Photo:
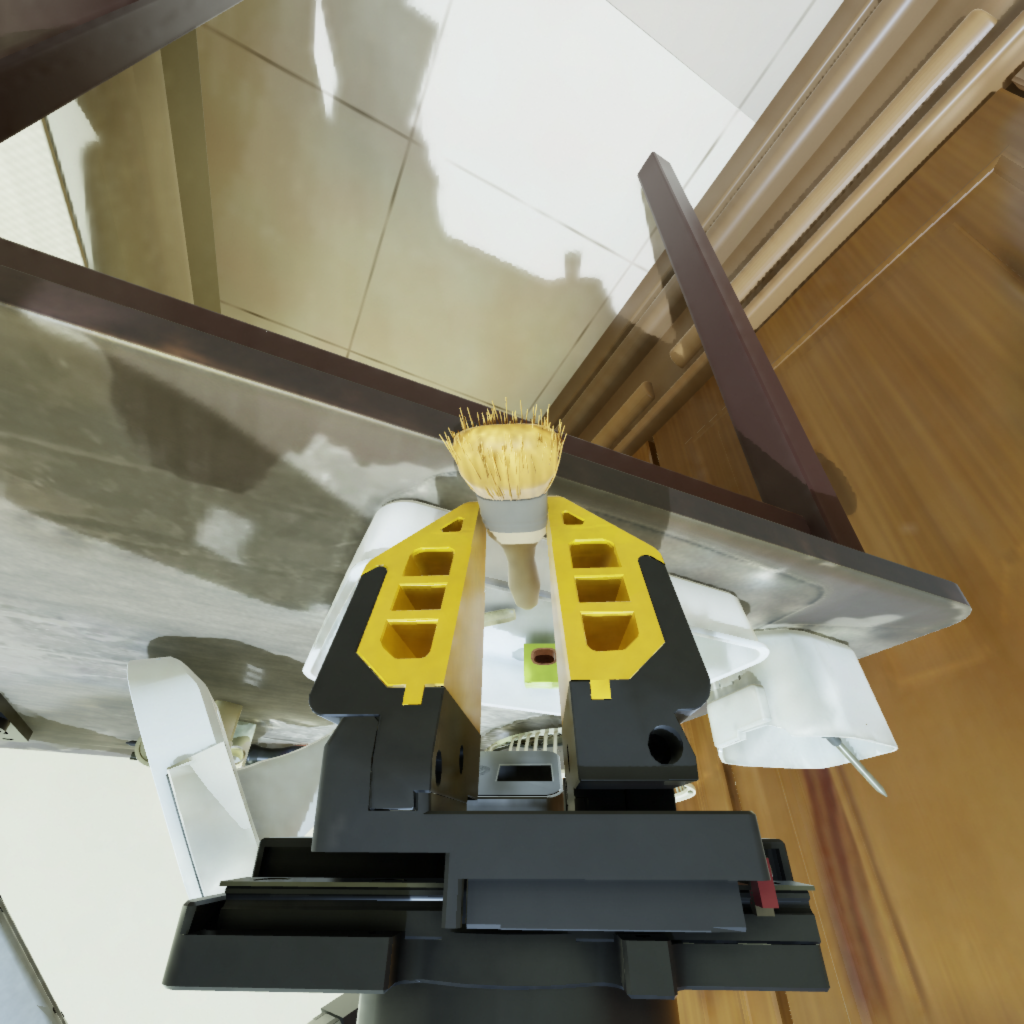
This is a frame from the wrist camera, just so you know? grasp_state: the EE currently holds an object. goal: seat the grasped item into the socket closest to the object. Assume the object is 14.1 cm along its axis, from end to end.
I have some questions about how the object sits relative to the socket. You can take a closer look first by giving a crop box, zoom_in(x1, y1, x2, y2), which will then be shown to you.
zoom_in(450, 570, 590, 710)
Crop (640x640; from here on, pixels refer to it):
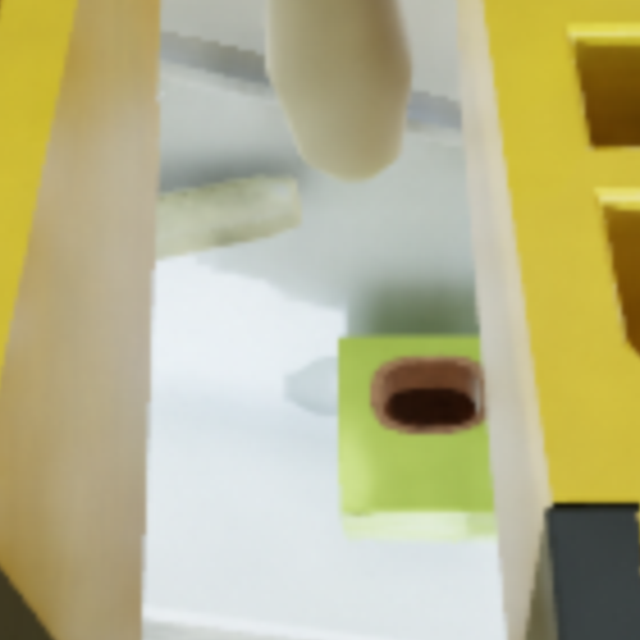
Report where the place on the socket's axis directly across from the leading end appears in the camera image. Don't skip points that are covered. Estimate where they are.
[439, 186]
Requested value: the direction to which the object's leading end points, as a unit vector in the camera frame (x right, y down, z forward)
[0.06, 0.43, 0.90]
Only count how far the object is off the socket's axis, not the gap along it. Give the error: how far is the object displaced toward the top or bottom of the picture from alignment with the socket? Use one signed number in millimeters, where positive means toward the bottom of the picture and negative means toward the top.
-3 mm
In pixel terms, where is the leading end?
[353, 161]
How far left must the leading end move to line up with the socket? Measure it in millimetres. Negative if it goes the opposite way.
-8
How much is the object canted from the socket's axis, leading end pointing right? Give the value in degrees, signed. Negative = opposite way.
1
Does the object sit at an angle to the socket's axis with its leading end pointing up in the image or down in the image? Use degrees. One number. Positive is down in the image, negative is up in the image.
1
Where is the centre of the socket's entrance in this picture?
[431, 394]
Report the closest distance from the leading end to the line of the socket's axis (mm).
9 mm
